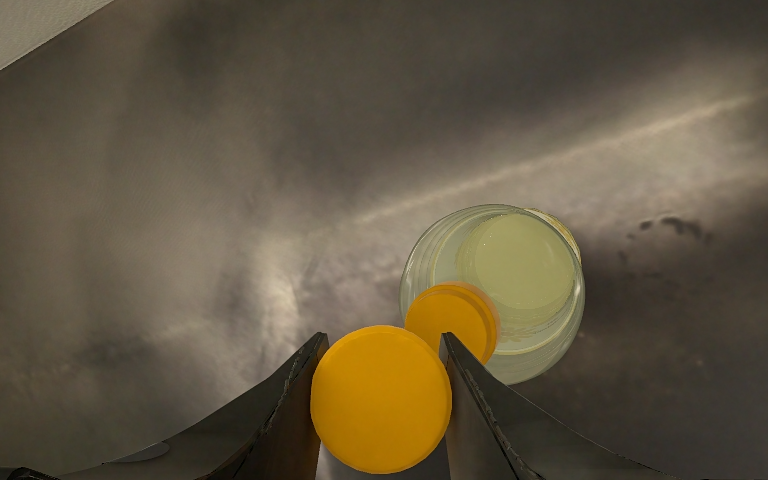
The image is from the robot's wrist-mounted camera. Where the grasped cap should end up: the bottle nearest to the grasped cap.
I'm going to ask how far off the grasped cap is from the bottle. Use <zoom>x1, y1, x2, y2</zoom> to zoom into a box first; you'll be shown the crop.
<zoom>230, 180, 530, 480</zoom>
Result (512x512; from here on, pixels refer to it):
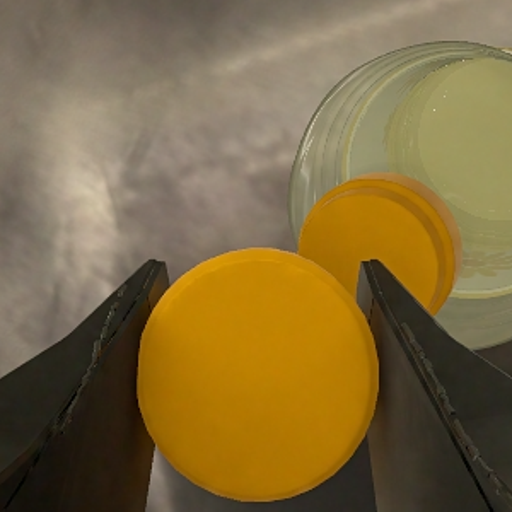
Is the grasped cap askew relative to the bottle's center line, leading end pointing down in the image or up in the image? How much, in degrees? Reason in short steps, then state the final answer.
Leading end at (260, 358)
10 mm back along its center line: (257, 368)
If it were straight, that would be at (234, 381)
The difference has a component of 14.3 px up in the image
At about 7.08 px/mm, that's 14.3 / 7.08 = 2.0 mm
Its tail end leans asin(2.0 / 10) = 12° that way, so its leading end points down in the image
Answer: 12° down
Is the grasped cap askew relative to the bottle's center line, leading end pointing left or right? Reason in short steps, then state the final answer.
Leading end at (260, 358)
10 mm back along its center line: (257, 368)
If it were straight, that would be at (234, 381)
The difference has a component of 21.3 px right
At about 6.77 px/mm, that's 21.3 / 6.77 = 3.1 mm
Its tail end leans asin(3.1 / 10) = 18° that way, so its leading end points left
Answer: left
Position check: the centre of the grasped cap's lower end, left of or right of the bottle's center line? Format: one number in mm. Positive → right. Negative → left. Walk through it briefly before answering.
Leading end at (260, 358), bottle at (365, 266)
Gap along the axis ≈ 36.1 mm
Pushed straight on, it lands at (327, 296)
Its miss has a component of 37.9 px left
Scale that way ≈ 5.2 px/mm
Offset = 37.9 / 5.2 = 7.3 mm
Answer: -7.3
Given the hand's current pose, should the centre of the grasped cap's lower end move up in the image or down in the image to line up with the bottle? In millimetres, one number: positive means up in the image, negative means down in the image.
6.4
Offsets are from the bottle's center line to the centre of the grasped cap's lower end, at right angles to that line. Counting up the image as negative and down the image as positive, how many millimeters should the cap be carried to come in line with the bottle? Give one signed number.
-6.4 mm
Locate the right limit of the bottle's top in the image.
(439, 272)
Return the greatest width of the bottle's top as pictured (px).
150
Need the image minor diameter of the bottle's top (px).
137
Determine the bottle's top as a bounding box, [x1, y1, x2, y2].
[296, 194, 438, 337]
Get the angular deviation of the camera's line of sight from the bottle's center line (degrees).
19
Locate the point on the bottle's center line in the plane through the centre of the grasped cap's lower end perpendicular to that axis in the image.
(306, 321)
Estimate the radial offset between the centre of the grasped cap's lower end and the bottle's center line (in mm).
9.7
